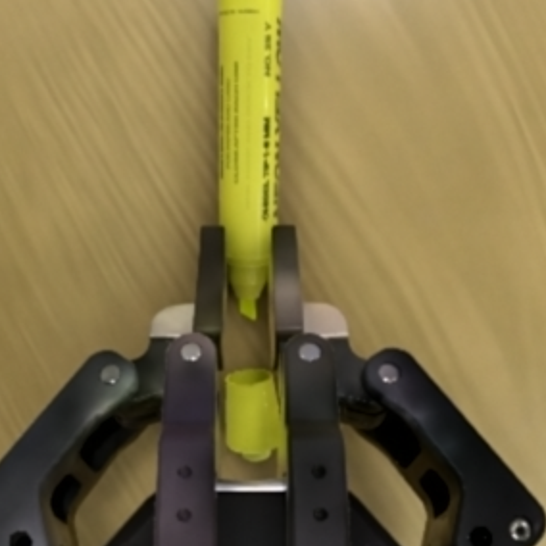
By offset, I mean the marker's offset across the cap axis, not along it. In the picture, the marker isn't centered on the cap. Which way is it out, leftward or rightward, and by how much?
Rightward, 2.2 mm
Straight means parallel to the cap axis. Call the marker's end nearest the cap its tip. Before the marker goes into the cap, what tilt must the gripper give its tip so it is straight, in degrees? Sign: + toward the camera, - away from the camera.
+12°
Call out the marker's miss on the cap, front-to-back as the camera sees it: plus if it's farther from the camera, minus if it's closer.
+5.2 mm
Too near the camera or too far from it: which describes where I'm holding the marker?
Too far from it.
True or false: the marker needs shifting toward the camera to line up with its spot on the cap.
True
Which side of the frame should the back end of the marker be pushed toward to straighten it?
Left
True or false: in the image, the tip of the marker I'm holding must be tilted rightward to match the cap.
True
